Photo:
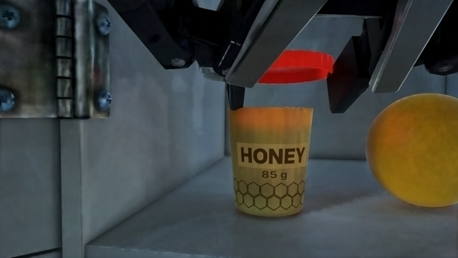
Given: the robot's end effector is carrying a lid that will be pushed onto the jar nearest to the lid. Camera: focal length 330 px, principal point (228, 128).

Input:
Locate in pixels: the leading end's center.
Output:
(284, 76)

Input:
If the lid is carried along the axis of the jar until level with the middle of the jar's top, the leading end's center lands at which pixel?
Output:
(283, 108)

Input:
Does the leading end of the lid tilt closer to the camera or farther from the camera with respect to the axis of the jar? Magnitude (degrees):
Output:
closer, 4°

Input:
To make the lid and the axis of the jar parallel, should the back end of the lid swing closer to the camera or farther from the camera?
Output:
closer

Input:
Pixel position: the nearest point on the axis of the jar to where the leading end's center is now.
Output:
(270, 76)

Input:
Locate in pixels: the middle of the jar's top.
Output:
(269, 108)

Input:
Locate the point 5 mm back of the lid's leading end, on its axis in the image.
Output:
(284, 67)

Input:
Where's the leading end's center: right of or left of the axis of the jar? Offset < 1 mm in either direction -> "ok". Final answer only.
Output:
right

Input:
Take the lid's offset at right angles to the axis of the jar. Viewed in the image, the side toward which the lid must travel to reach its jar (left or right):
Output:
Left
